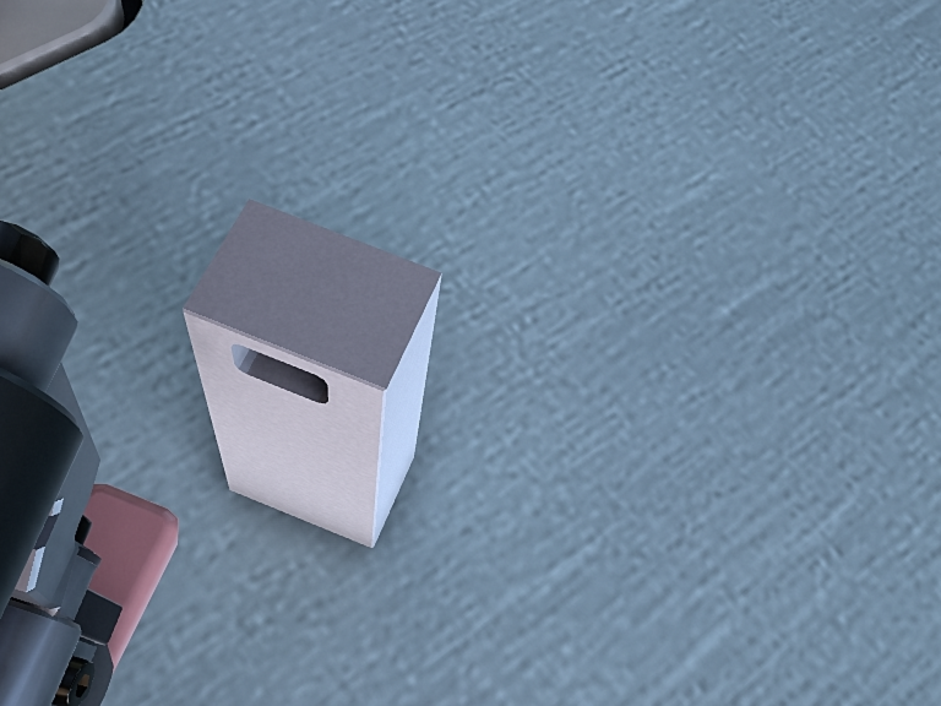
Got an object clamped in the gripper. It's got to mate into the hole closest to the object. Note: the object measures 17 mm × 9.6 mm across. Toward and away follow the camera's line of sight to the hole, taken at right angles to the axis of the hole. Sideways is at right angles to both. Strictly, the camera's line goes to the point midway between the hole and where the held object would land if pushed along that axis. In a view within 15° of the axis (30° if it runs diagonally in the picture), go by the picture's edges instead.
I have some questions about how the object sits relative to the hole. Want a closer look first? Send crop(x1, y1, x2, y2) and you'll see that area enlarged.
crop(0, 170, 470, 640)
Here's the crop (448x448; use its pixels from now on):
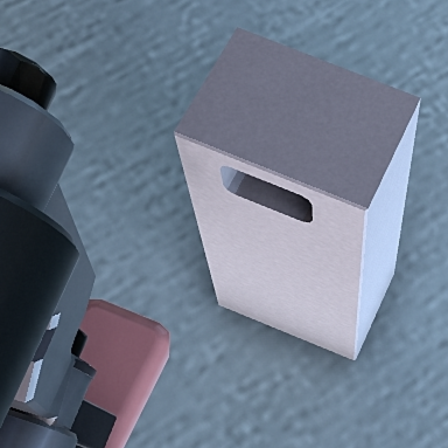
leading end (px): (131, 316)
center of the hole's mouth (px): (266, 194)
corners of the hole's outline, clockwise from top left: (218, 162), (312, 199), (312, 225), (224, 190)
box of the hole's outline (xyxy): [218, 162, 312, 225]
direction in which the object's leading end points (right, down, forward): [0.30, -0.79, 0.53]
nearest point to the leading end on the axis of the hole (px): (187, 342)
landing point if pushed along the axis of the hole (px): (215, 170)
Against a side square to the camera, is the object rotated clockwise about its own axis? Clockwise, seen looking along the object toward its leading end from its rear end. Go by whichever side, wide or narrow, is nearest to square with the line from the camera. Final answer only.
no
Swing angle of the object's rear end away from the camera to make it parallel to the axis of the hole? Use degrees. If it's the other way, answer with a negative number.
5
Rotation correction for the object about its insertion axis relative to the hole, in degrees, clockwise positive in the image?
-7
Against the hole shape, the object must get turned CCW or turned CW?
CCW
